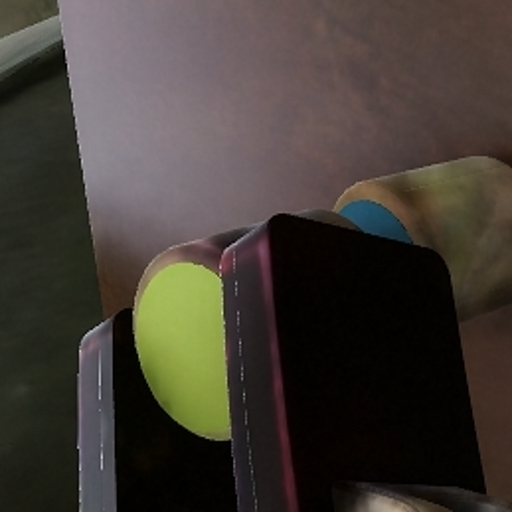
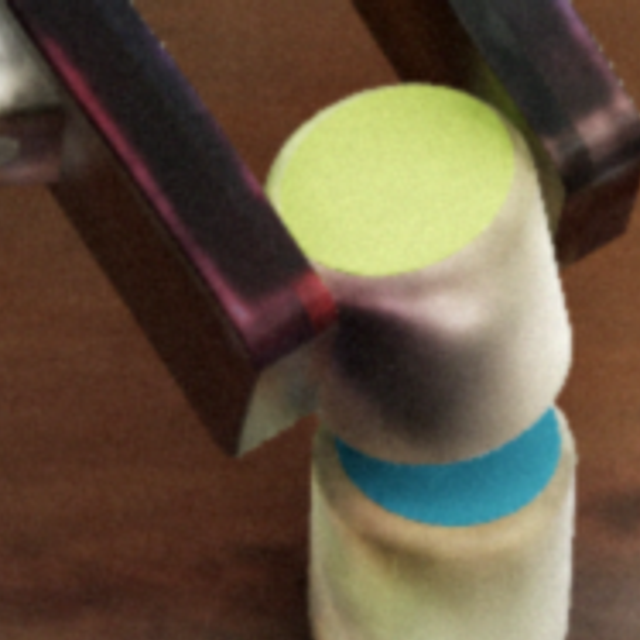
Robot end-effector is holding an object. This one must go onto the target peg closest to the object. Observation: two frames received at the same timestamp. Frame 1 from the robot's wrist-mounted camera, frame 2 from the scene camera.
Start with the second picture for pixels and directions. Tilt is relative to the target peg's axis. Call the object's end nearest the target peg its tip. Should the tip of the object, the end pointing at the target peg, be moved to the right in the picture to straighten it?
No
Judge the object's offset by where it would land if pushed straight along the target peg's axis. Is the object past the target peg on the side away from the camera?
Yes
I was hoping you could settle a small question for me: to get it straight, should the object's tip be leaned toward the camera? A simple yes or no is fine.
Yes
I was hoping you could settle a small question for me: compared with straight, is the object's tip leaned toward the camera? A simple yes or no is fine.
No
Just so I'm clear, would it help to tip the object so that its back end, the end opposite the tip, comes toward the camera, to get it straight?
No
